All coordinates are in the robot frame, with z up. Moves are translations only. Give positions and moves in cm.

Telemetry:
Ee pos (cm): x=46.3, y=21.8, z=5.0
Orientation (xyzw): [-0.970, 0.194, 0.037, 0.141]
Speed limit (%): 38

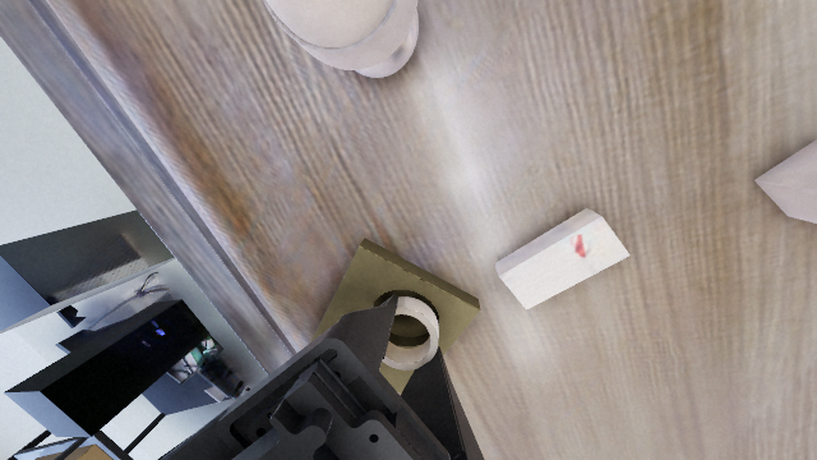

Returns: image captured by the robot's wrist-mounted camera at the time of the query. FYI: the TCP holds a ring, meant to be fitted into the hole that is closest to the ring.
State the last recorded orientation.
[-0.970, 0.194, 0.037, 0.141]

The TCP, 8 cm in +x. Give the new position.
x=54.3, y=21.8, z=5.0
